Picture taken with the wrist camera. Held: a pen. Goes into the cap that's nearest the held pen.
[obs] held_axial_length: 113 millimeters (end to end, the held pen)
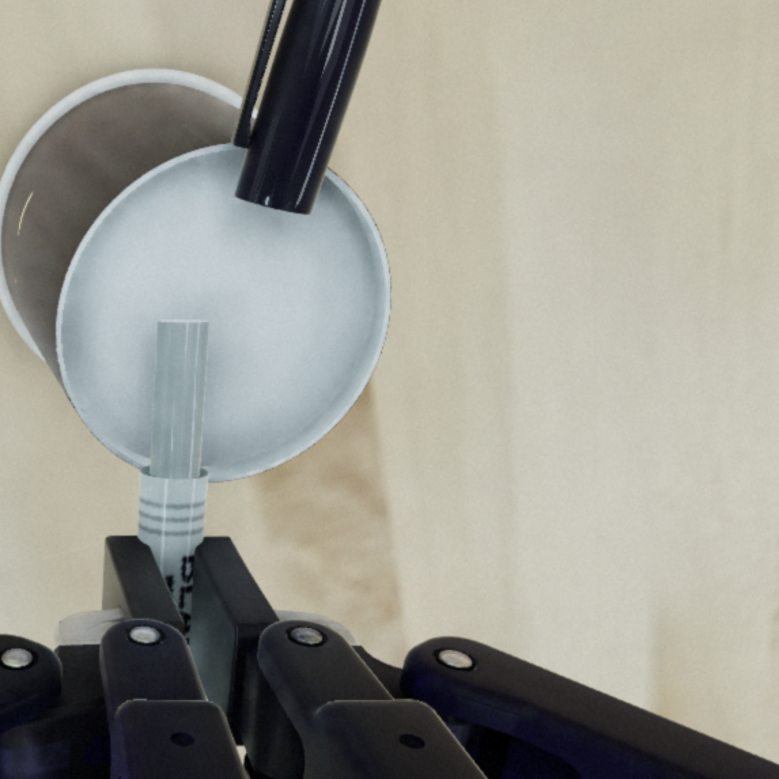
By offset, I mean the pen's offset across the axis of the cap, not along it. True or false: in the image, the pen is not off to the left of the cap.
False
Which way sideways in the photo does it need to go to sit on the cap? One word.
right
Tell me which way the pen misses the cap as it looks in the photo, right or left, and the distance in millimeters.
Left, 8.4 millimeters
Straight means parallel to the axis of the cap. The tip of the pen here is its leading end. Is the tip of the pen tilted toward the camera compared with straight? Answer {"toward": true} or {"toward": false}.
{"toward": false}
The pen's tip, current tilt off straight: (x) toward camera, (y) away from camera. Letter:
y
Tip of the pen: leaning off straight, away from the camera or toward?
Away
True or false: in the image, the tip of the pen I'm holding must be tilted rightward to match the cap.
True
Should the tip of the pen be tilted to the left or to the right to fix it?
The tip should be tilted to the right.
